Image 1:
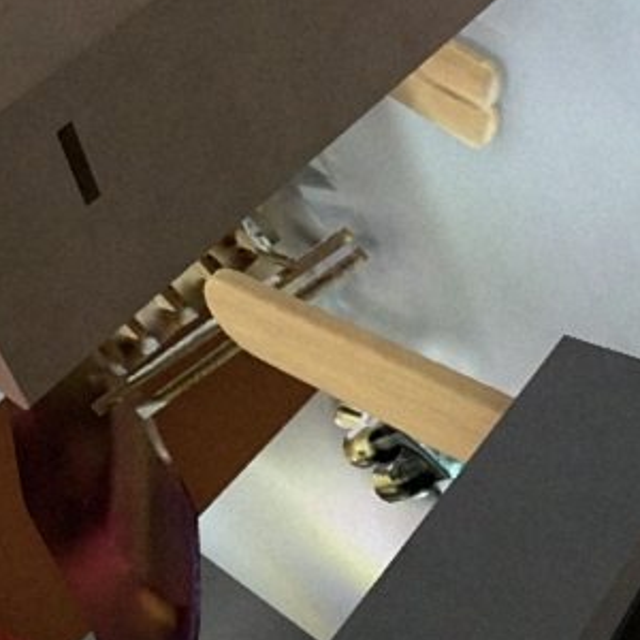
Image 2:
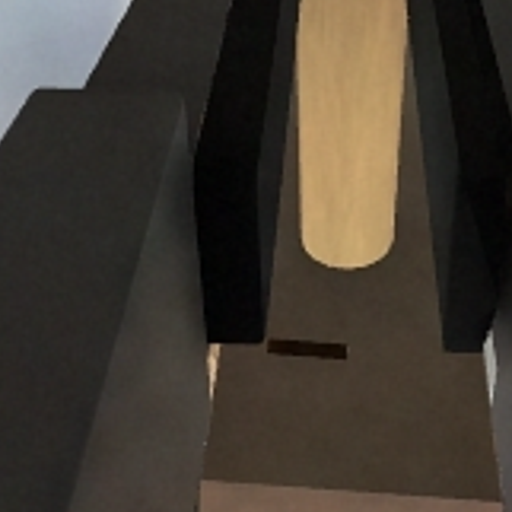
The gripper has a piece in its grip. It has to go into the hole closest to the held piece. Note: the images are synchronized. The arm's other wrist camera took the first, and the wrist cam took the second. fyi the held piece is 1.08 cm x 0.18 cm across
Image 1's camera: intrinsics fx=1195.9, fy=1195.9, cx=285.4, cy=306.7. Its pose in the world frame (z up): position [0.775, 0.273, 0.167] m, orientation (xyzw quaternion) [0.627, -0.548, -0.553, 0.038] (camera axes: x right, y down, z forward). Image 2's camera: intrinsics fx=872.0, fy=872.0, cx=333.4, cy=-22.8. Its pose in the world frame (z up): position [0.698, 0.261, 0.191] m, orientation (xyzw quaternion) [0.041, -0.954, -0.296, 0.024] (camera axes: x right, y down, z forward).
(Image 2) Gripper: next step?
Swing the piece's back end 5 degrees right, pivoting on its leading end. Shift the piece 3 mm left and 5 mm farther from the camera. Then guide it straight in.
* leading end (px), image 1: (211, 298)
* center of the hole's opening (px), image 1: (79, 165)
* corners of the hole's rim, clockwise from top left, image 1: (55, 132), (71, 120), (101, 195), (86, 207)
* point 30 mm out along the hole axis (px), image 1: (265, 262)
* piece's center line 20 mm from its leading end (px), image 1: (355, 368)
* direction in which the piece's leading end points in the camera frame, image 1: [-0.71, -0.33, 0.62]
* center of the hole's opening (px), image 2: (307, 349)
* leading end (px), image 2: (346, 263)
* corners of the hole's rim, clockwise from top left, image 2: (268, 338), (347, 344), (347, 360), (267, 353)
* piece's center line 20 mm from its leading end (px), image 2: (348, 145)
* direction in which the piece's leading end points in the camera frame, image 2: [-0.01, 0.83, 0.56]
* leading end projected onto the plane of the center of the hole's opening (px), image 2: (327, 384)
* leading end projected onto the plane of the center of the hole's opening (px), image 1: (55, 209)
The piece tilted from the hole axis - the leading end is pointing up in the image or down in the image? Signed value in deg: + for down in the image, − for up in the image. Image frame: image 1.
3
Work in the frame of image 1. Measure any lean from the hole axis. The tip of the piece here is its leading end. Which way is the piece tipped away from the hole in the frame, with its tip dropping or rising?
dropping
